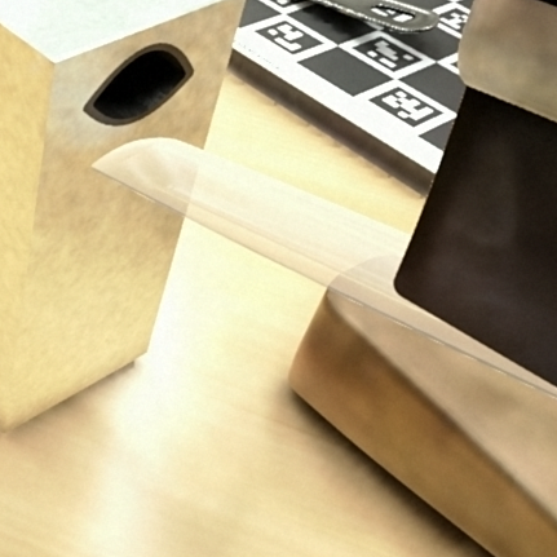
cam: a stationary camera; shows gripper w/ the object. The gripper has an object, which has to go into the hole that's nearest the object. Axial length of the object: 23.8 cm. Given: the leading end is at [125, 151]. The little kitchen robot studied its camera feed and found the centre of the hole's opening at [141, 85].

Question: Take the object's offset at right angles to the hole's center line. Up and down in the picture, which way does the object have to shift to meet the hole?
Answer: Up
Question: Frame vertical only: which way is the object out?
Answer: Toward the bottom
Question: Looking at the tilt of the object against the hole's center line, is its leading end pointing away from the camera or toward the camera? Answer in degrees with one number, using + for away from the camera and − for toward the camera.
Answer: 6.8
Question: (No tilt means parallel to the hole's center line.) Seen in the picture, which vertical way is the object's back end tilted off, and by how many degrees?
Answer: Up, 10.4°
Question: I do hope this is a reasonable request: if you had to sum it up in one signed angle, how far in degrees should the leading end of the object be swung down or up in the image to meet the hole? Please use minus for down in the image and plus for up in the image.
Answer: +10.4°
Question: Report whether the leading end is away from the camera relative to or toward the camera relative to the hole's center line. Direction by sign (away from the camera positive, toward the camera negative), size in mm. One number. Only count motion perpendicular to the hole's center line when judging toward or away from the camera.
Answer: 2
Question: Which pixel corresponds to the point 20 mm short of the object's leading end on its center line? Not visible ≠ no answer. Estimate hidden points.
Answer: [237, 201]
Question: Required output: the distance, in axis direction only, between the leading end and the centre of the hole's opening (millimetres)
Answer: 3
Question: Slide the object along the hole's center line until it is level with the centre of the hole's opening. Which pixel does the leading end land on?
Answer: [110, 140]
